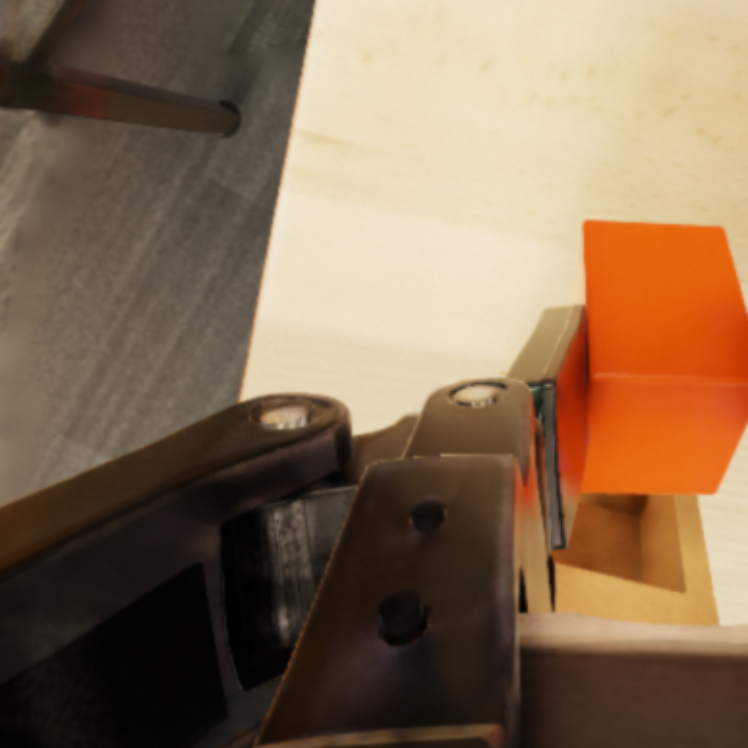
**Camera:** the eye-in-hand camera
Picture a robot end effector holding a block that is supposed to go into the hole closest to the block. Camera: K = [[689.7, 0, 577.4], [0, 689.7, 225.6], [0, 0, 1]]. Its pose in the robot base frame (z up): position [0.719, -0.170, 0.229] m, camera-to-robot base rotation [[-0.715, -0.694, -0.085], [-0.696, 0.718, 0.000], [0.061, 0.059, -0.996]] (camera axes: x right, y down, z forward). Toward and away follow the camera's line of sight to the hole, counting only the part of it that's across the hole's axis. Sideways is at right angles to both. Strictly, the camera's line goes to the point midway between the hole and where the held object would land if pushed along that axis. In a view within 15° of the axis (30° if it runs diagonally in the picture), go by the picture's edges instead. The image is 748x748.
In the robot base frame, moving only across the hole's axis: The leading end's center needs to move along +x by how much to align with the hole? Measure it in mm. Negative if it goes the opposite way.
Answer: -3.5

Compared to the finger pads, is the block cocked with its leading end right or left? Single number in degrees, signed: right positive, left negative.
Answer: -11

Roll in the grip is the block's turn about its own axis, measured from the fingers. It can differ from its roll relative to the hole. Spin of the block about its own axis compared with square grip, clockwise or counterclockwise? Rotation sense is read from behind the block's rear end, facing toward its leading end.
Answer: counterclockwise

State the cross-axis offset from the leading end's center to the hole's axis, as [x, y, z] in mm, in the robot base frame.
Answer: [-3.5, -2.1, -0.8]

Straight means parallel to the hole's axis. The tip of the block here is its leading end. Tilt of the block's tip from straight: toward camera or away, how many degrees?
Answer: Away, 21°

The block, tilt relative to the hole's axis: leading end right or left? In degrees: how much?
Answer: right, 5 deg

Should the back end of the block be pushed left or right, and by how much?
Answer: Right, 5°

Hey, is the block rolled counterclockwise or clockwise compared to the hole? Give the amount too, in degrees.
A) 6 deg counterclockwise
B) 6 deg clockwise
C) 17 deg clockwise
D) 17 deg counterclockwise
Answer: A

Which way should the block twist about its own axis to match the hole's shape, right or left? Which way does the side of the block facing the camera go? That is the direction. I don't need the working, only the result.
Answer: left

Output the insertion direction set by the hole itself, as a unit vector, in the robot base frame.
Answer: [-0.42, 0.83, -0.36]

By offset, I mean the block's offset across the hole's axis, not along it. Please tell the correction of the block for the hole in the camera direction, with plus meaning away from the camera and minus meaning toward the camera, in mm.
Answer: +2.0 mm

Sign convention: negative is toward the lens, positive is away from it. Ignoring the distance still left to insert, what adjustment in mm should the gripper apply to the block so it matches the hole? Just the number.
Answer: 2.0

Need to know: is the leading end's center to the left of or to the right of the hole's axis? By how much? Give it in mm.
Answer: left, 3.6 mm

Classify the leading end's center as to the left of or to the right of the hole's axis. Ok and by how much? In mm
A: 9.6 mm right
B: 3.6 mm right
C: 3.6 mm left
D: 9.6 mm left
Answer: C

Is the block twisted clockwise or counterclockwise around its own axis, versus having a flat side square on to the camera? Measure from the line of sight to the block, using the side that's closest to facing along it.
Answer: counterclockwise

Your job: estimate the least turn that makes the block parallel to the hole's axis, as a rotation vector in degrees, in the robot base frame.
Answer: [18, 5, -10]
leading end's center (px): (636, 410)
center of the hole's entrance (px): (614, 501)
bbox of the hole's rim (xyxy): [545, 426, 686, 594]
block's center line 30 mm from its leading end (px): (660, 314)
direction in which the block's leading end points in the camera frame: [-0.08, 0.74, 0.67]
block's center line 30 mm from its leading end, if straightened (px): (689, 289)
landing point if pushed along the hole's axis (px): (597, 500)
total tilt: 21 deg
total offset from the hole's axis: 4.1 mm
